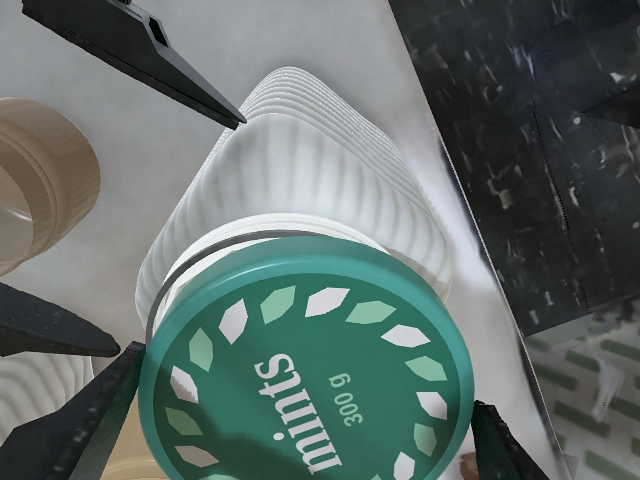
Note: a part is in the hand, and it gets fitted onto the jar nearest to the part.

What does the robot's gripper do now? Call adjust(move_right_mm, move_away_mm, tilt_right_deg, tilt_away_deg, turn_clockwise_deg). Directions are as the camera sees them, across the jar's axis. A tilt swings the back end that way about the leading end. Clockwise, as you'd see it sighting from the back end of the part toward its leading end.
adjust(-6.7, 0.9, -2, 7, 0)
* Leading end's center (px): [308, 382]
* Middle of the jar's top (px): [286, 357]
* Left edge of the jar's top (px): [144, 350]
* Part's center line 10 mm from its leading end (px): [308, 406]
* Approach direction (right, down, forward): [-0.01, -0.44, 0.90]
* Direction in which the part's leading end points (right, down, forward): [-0.05, -0.33, 0.94]
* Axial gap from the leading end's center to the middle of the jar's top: 11.1 mm
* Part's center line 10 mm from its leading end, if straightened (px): [307, 410]
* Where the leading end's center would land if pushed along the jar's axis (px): [308, 356]
